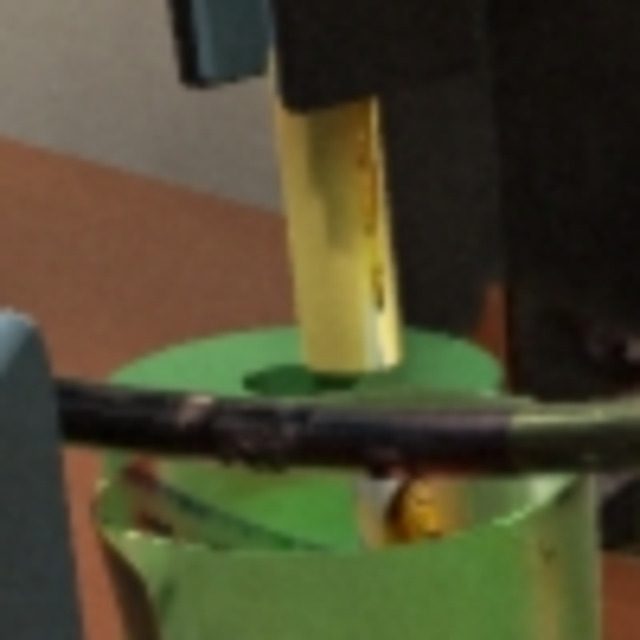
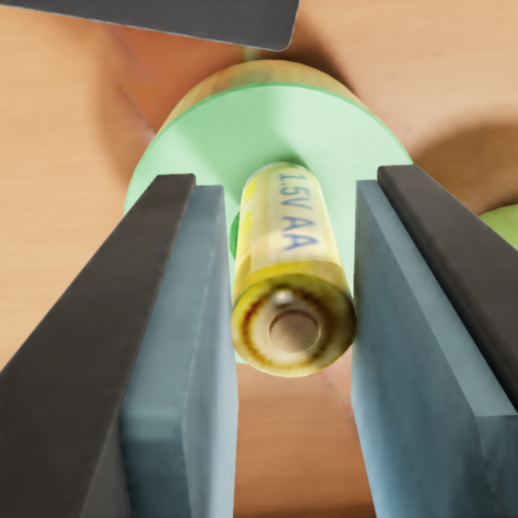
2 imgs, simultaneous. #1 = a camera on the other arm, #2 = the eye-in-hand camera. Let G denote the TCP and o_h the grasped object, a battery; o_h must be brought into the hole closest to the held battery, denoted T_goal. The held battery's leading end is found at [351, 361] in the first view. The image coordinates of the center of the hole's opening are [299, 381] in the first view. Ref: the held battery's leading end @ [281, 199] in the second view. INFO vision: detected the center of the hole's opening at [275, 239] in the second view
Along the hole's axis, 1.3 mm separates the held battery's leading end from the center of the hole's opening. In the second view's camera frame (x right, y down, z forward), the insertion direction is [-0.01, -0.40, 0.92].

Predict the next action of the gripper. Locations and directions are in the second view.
Shift the battery 2 mm to the left and 8 mm away from the viewer. Then push it straight in.
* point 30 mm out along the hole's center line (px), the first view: [279, 169]
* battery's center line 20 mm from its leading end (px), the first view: [336, 221]
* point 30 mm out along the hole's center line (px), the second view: [283, 320]
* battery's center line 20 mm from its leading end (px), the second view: [286, 243]
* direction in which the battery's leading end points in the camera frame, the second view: [0.00, -0.41, 0.91]
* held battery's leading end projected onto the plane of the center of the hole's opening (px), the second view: [281, 197]
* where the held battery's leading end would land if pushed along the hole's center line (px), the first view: [352, 370]
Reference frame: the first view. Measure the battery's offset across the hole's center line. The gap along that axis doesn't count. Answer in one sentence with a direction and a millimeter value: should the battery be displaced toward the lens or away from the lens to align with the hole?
It should be displaced 3 mm toward the lens.
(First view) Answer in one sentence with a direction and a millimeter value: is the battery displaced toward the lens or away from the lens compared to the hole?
It is displaced 3 mm away from the lens.
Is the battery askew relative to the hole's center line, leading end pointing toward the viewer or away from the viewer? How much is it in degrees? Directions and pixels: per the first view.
0°
